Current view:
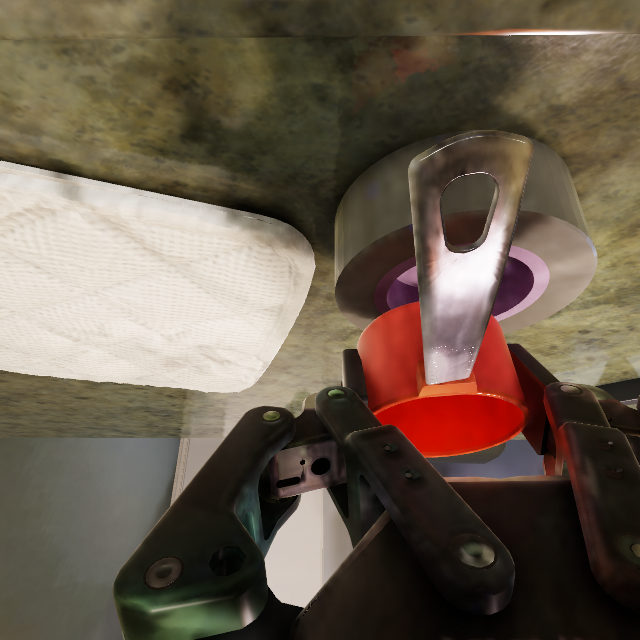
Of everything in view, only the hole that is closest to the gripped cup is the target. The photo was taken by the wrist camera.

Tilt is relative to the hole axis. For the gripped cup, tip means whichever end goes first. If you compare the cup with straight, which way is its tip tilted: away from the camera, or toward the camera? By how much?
Away from the camera, 7.7 degrees
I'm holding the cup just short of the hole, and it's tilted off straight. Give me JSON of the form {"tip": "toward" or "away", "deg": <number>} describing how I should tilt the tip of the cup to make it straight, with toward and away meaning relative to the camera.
{"tip": "toward", "deg": 7.7}
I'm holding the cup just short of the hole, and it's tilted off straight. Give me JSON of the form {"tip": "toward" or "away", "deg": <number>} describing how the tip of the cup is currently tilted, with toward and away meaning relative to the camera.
{"tip": "away", "deg": 7.7}
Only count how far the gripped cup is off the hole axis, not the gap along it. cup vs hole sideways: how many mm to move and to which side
13 mm, right
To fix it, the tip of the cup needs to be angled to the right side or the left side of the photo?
It needs to be angled to the right side.
